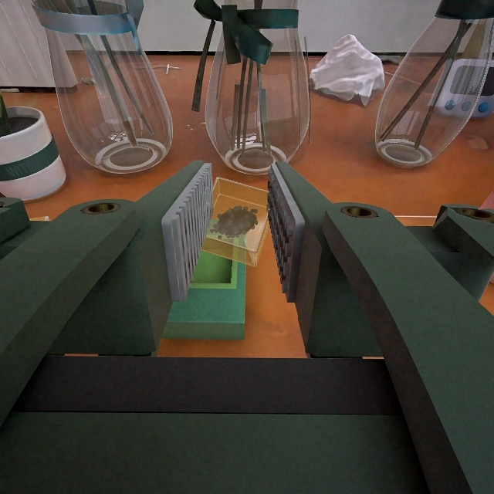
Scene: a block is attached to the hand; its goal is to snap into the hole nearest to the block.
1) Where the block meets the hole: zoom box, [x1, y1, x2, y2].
[100, 140, 310, 350]
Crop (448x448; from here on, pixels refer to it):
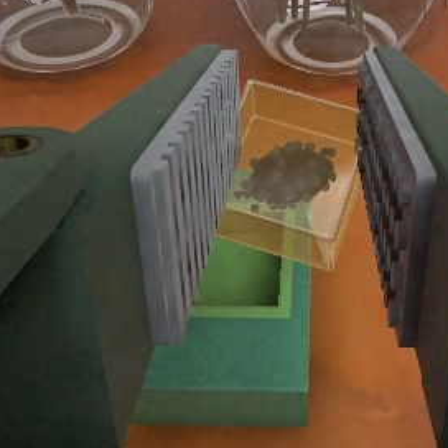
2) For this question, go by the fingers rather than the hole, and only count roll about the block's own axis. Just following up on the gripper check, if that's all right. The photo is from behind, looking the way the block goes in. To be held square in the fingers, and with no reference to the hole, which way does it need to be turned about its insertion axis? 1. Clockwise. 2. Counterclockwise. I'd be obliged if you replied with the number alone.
2
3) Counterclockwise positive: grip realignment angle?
+17°
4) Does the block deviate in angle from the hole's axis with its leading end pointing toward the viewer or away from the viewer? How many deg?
20° away
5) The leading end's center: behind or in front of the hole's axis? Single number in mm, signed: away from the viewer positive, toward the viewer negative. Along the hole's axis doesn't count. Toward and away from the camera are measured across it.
-7.0
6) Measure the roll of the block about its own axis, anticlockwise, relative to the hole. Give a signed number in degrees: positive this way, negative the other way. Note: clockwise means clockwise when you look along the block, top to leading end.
-17
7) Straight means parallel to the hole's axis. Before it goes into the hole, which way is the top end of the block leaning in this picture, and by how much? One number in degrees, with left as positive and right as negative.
3°
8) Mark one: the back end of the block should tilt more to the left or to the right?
right
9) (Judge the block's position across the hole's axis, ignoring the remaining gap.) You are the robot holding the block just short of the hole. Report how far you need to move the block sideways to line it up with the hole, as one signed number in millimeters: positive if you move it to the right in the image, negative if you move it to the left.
-17.3 mm
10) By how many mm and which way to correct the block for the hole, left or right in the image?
17.3 mm left
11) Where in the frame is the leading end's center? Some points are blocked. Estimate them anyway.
(290, 189)
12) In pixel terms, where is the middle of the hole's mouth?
(224, 255)
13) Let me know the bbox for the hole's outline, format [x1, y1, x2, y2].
[155, 210, 284, 307]
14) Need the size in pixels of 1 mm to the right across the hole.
3.8
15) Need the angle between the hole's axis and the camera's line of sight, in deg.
41
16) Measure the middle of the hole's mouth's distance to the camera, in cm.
15.6 cm
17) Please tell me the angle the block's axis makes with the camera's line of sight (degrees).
26
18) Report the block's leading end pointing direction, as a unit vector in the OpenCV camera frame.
[-0.01, 0.38, 0.92]
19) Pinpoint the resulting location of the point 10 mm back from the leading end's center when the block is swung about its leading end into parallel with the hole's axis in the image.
(289, 154)
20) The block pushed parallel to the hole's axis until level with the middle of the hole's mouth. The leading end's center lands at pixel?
(292, 269)
